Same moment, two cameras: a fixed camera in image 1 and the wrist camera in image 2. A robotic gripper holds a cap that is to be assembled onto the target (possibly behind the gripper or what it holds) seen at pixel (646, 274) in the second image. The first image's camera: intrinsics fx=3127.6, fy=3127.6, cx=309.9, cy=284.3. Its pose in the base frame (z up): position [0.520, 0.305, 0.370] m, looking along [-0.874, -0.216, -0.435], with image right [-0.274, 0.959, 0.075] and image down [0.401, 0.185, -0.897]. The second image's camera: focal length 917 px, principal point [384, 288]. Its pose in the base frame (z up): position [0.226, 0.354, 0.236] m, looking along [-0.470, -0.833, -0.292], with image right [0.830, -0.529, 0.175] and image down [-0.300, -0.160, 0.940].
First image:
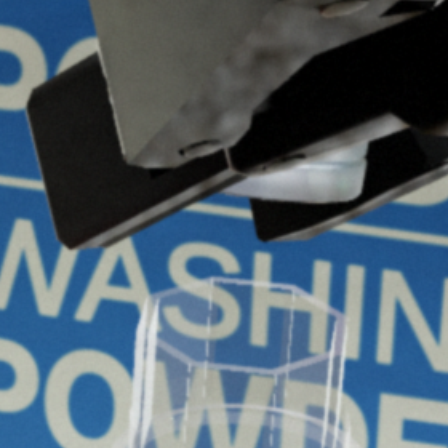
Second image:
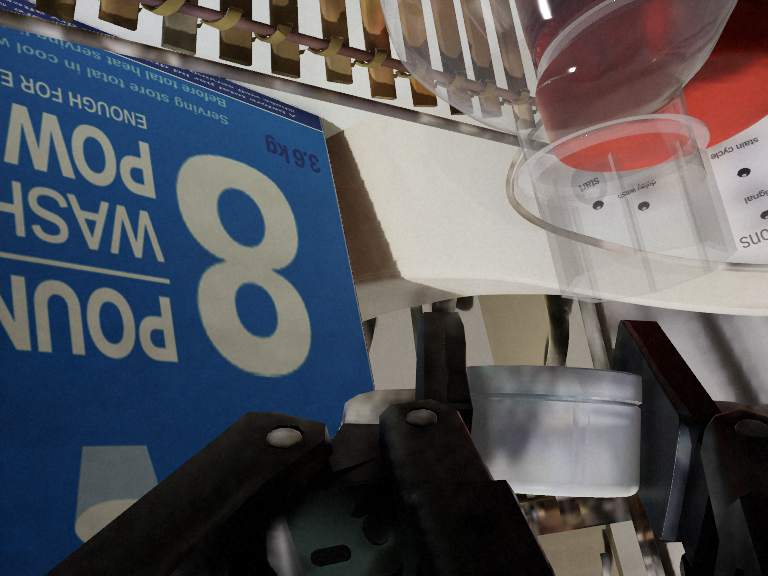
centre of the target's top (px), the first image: [244, 323]
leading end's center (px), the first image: [235, 176]
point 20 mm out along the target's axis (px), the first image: [255, 172]
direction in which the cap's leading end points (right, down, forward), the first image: [-0.15, 0.97, 0.19]
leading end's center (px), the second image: [547, 373]
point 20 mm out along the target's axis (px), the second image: [681, 403]
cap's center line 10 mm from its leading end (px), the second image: [545, 433]
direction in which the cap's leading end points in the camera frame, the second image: [0.05, -0.99, 0.16]
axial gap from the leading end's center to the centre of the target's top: 8.9 mm
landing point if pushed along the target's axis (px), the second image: [535, 323]
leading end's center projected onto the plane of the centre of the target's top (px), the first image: [231, 239]
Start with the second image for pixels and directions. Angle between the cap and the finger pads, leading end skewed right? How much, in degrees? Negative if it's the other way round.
1.2
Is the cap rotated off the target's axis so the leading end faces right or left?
right
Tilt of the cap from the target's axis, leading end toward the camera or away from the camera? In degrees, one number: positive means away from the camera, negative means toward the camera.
-4.2
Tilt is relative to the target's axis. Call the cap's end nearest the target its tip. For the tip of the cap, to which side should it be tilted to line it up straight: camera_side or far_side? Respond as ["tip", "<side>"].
["tip", "far_side"]
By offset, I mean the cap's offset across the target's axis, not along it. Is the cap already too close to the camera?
No
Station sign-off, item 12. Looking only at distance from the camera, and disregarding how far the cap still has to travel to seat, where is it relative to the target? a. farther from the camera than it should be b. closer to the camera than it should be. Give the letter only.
a
